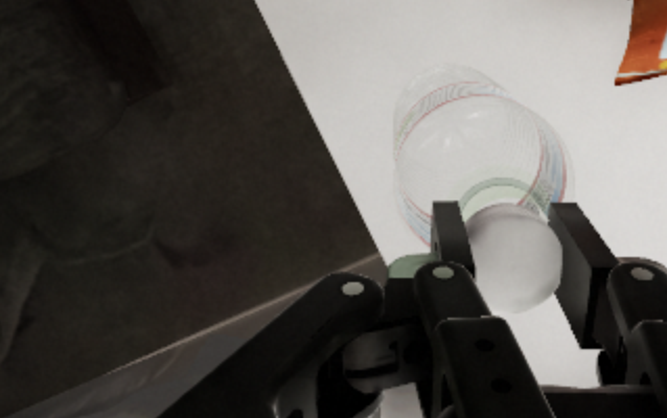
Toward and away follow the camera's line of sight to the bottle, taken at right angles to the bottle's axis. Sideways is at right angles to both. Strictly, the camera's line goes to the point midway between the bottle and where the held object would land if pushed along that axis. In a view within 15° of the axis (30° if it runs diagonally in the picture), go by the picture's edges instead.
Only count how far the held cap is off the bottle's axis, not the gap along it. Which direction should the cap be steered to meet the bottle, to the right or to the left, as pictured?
It should be steered to the right.
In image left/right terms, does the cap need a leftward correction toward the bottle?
No
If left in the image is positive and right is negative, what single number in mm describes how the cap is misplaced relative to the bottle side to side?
+2.3 mm
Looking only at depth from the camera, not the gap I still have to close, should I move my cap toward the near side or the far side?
Toward the near side.
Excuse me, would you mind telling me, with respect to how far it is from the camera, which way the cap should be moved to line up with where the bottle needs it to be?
Nearer the camera
